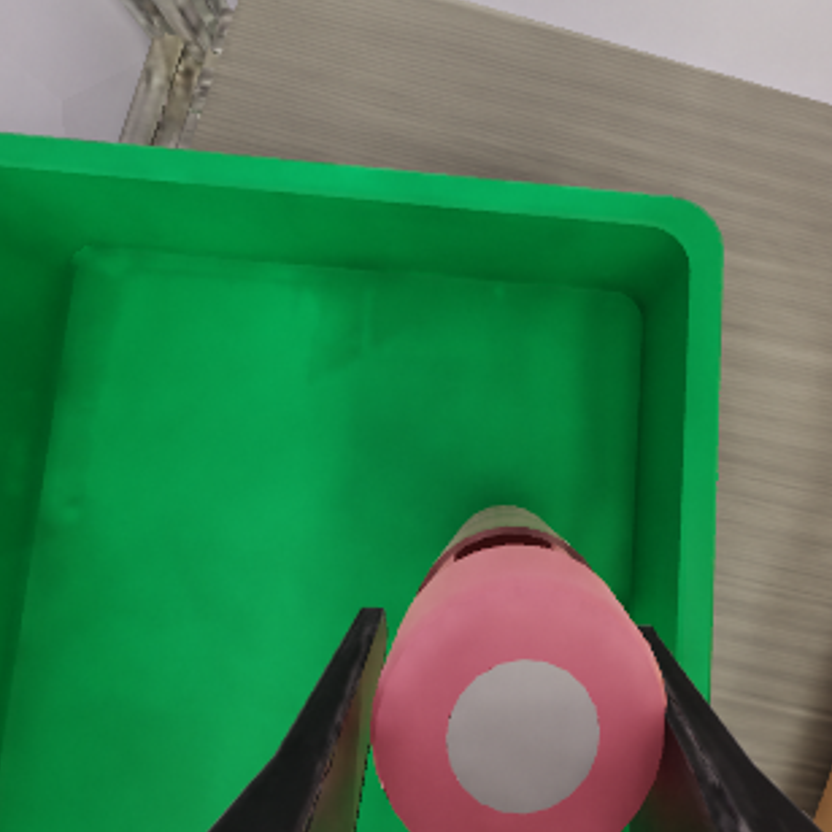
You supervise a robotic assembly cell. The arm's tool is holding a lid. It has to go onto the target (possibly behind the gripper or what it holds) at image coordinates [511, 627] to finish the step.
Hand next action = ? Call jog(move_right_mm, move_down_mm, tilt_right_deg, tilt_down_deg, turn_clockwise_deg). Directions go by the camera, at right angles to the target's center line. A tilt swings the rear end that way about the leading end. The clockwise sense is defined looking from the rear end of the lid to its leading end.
jog(-0.5, -3.4, -1, -6, 0)
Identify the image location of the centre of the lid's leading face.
[515, 666]
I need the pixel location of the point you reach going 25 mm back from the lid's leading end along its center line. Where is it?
[523, 736]
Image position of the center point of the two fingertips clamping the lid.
[518, 612]
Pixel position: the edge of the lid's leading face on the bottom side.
[514, 788]
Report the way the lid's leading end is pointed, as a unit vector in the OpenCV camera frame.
[-0.10, 0.01, 1.00]
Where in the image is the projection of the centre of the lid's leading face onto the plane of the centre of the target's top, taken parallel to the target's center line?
[513, 644]
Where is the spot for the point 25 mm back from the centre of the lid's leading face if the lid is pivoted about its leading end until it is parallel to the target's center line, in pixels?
[520, 717]
